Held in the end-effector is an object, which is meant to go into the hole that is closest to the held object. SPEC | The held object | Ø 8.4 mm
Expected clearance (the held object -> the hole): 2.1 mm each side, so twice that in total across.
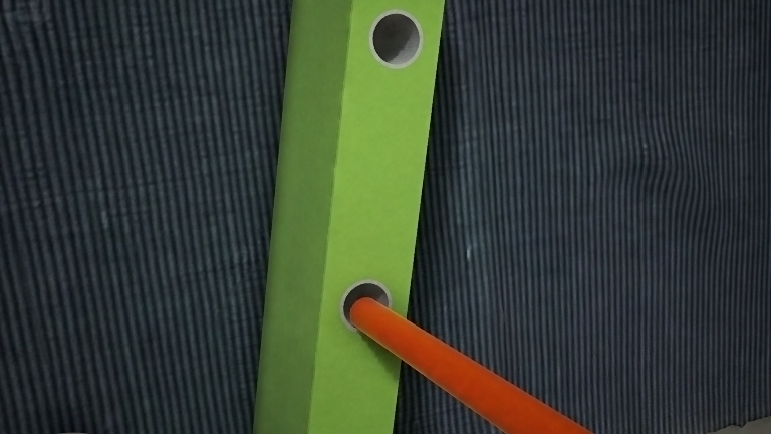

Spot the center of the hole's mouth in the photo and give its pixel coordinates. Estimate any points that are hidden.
(366, 306)

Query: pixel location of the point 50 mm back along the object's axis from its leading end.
(462, 377)

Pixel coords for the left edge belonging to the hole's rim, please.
(343, 309)

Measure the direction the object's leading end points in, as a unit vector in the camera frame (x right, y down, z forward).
[-0.43, -0.16, 0.89]

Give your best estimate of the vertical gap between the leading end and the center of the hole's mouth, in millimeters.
1.1 mm

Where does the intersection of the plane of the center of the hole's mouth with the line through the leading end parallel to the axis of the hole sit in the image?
(362, 311)

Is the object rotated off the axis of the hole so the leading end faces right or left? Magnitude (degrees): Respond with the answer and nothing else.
Left, 4°

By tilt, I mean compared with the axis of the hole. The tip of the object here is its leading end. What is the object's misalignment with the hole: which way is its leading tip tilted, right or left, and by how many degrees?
Left, 4 degrees

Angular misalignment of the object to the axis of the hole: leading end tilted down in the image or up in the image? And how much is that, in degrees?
Down, 1°

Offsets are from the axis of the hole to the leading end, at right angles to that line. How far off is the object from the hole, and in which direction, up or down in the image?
1.3 mm down

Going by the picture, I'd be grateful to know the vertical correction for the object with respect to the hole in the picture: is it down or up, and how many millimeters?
Up, 1.3 mm

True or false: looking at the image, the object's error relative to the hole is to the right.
False
